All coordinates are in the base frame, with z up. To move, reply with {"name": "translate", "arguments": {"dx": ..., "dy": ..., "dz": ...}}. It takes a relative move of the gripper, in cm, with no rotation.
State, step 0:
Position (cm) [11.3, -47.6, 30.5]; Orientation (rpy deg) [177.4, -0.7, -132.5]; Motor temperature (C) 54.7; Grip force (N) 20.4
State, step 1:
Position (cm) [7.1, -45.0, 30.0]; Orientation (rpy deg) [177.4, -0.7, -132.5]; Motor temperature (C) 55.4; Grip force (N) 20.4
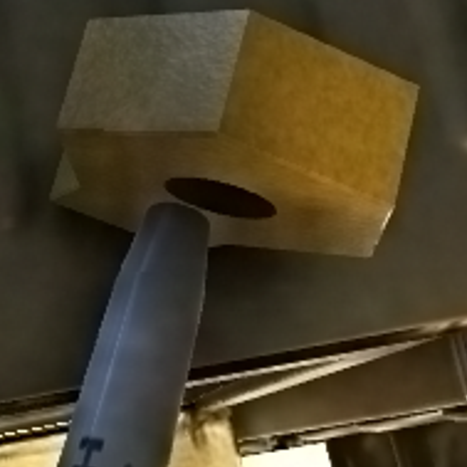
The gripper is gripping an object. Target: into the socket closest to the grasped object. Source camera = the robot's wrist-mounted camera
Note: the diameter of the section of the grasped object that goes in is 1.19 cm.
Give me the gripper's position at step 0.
[11.3, -47.6, 30.5]
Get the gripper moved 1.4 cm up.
{"name": "translate", "arguments": {"dx": 0.0, "dy": 0.0, "dz": 1.4}}
